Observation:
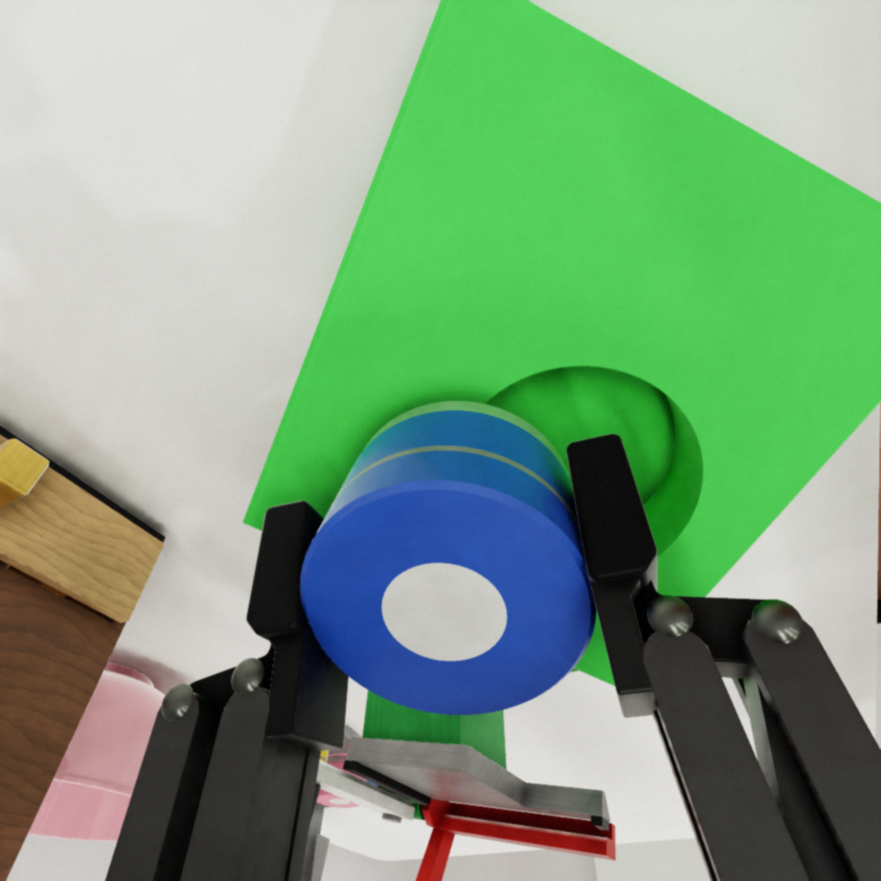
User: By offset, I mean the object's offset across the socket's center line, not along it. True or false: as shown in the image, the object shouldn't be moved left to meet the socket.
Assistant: True
